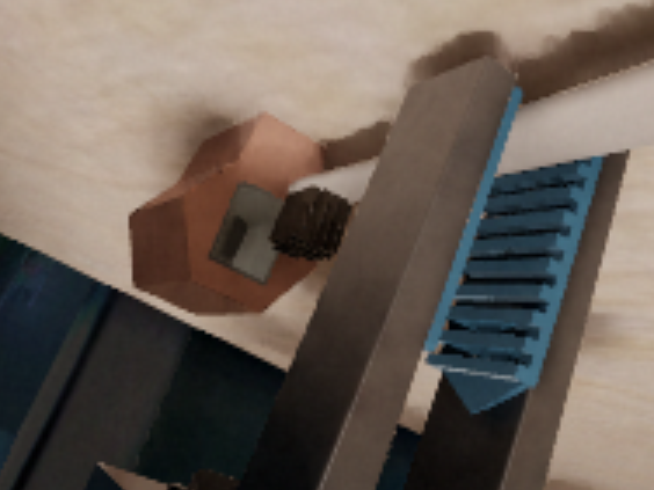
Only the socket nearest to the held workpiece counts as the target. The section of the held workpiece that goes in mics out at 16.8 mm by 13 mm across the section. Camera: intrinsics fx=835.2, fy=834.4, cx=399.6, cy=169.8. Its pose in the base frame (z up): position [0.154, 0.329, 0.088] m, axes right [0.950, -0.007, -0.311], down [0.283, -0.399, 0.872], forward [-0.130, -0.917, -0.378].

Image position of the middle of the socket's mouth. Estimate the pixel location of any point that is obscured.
(253, 232)
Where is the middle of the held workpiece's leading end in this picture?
(293, 223)
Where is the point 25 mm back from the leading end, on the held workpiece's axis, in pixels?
(339, 211)
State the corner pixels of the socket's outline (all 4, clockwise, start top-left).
(242, 182), (294, 211), (265, 282), (210, 254)
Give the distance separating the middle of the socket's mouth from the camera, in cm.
22.2 cm
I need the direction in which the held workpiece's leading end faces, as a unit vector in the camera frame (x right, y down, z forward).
[-0.51, 0.16, 0.84]
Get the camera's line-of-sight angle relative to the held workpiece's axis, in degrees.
24
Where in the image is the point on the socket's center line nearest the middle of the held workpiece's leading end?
(288, 225)
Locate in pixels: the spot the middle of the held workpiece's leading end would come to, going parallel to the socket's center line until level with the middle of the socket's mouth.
(259, 231)
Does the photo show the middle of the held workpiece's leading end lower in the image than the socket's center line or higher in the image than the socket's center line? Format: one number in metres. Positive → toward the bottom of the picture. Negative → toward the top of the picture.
0.0000
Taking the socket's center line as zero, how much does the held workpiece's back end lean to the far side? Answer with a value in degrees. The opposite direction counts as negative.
-3
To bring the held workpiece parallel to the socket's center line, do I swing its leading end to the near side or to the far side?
near side
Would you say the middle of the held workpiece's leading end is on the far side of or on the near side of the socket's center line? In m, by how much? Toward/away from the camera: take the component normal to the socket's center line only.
0.0015 m to the far side
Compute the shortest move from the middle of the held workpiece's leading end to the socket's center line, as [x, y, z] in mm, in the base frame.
[-1.0, 0.7, 0.9]
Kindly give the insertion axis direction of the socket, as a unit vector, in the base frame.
[-0.60, -0.80, 0.00]
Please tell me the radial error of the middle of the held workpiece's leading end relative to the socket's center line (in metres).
0.0015
